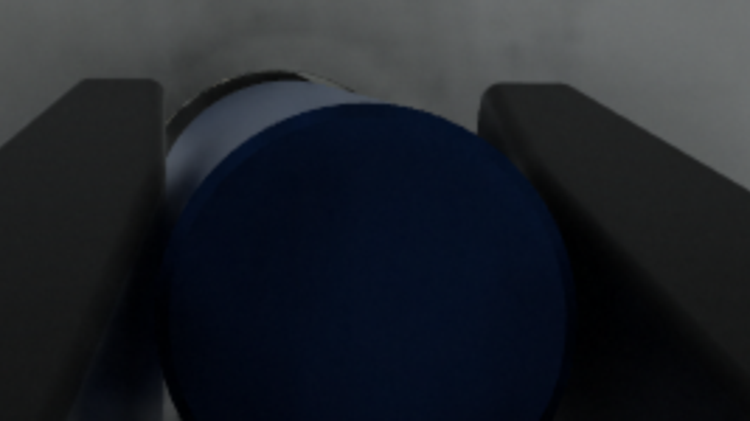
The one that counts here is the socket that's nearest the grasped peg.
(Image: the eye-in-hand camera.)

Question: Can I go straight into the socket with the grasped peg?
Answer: No. Swing the grasped peg's rear end 7 deg right and 2 deg toward the bottom of the picture, pivoting on its leading end. Then push it straight in.
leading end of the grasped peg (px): [288, 216]
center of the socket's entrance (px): [277, 216]
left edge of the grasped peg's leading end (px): [152, 218]
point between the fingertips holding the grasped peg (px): [289, 187]
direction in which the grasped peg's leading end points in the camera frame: [-0.03, 0.10, 0.99]

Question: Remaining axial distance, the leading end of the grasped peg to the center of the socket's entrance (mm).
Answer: Hard to tell when looking along the axis: about 0 to 7 mm. A look from the side would settle it.
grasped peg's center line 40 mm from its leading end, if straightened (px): [465, 326]
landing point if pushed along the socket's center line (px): [282, 213]
